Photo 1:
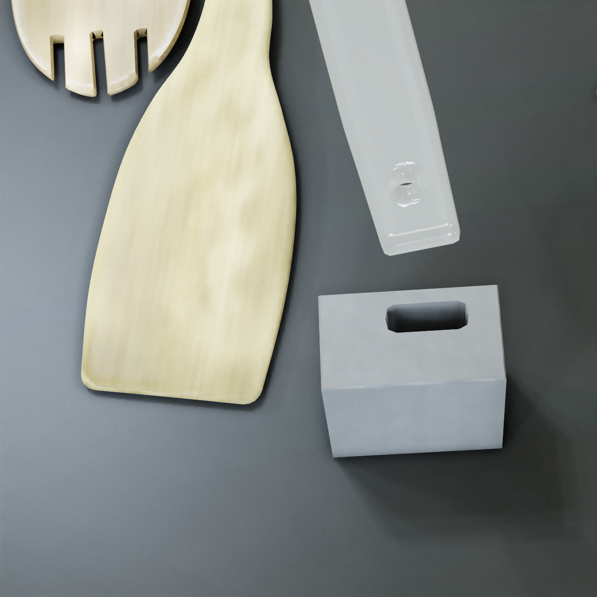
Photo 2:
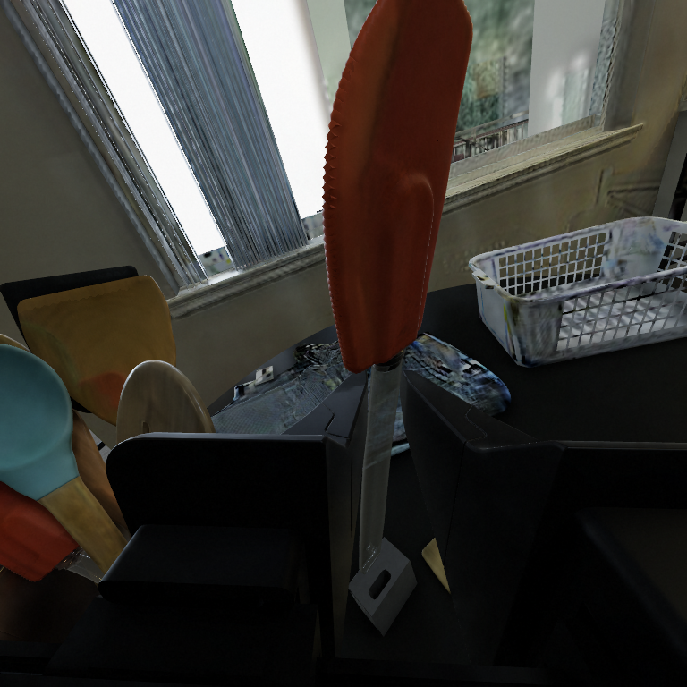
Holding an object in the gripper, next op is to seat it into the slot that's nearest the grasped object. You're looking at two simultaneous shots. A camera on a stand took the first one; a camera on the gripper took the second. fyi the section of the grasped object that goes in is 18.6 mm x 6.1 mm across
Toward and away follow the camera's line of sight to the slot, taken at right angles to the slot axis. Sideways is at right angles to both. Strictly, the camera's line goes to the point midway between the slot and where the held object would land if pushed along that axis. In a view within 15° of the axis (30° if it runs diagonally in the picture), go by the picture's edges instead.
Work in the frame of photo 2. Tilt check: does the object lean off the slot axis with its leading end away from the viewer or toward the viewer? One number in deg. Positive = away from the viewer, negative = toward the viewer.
8
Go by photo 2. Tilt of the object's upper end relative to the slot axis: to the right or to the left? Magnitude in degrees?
12 degrees right
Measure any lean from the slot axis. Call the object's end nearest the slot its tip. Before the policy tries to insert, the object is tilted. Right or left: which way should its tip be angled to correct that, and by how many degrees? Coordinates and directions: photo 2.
Right, 12 degrees
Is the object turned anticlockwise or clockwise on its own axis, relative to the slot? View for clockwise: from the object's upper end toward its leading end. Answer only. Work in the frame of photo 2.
Anticlockwise
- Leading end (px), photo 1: (422, 243)
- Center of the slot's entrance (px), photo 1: (426, 316)
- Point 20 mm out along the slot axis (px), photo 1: (425, 277)
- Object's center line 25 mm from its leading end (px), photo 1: (401, 168)
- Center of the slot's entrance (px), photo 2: (379, 583)
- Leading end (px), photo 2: (369, 561)
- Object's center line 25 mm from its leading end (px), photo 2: (371, 544)
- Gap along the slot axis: 36.4 mm
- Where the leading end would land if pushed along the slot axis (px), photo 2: (380, 583)
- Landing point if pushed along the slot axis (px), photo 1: (424, 316)
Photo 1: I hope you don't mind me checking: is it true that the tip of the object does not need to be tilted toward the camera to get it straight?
Yes
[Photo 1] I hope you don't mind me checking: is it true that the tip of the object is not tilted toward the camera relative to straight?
No
